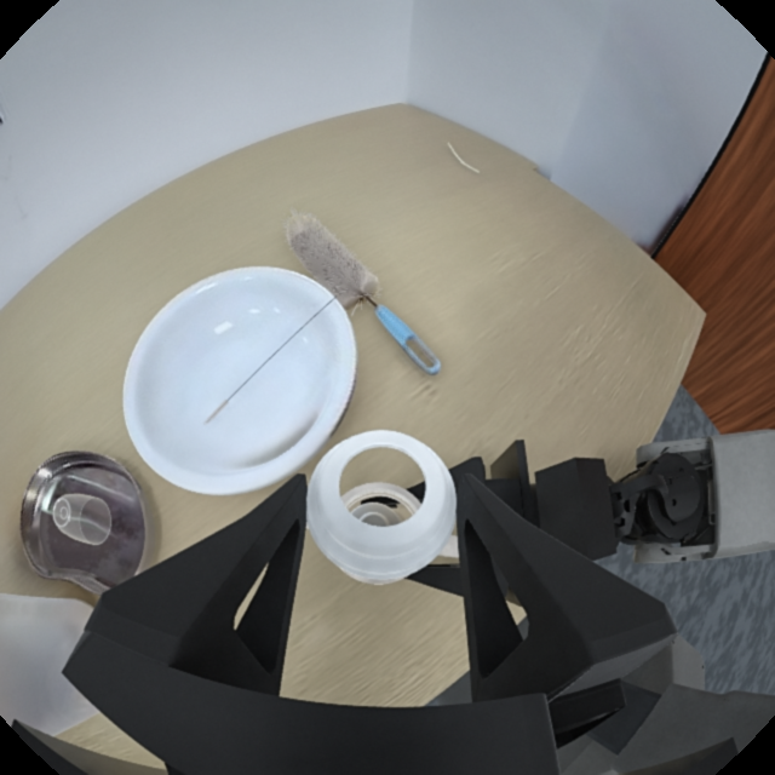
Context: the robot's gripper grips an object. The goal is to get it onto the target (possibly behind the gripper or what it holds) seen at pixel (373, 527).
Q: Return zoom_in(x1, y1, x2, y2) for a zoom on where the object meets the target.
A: zoom_in(210, 350, 460, 600)
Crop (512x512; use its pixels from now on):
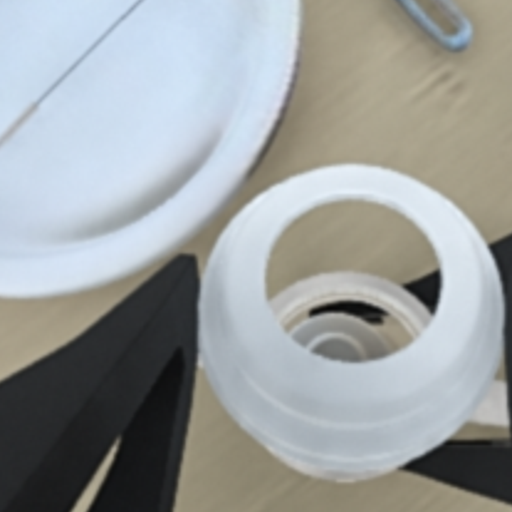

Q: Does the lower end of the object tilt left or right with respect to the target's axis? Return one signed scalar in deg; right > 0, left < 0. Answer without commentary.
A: 0

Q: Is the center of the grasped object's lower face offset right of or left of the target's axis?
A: right

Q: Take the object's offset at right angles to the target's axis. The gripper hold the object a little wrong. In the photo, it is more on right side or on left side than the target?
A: Right side

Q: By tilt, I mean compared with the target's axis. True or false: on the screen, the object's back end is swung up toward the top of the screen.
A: True

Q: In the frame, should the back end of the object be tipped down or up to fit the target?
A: down

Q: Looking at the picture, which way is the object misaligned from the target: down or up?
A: Up

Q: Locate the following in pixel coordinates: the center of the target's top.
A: (335, 363)

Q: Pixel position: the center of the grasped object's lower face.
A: (350, 319)

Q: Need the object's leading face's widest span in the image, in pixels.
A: 302 px

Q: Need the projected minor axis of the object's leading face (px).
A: 286 px

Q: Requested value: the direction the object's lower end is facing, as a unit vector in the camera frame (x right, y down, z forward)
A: [-0.04, 0.57, 0.82]

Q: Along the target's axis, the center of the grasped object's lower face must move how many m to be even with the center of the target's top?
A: Hard to tell from nearly end-on: about 0.003 to 0.017 m. A look from the side would settle it.

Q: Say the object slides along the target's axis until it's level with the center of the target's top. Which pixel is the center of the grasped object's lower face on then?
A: (349, 326)

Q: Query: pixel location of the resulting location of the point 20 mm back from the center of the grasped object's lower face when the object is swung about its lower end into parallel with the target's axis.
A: (354, 302)
